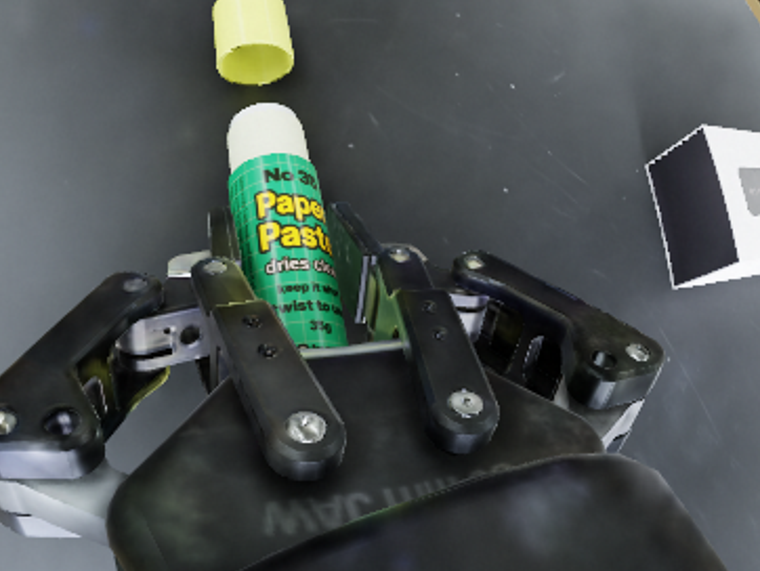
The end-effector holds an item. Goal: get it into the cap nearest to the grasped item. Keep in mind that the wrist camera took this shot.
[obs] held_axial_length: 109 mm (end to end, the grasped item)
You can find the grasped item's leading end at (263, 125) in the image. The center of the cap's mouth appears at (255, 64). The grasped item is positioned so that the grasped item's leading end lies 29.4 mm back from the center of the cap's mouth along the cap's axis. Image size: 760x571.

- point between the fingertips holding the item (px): (278, 233)
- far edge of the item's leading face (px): (266, 146)
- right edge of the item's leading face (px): (297, 121)
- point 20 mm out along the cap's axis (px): (261, 108)
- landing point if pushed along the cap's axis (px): (255, 59)

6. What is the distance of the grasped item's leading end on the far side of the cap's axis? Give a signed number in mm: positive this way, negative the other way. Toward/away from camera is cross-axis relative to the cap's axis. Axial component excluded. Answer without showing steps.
-3.7

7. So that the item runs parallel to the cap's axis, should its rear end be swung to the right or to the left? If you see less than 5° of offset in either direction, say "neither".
neither

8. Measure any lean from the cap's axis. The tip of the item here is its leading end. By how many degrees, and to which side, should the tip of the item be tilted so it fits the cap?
2° to the right

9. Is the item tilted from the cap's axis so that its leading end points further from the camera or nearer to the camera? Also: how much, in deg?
13° further

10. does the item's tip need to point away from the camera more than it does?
no
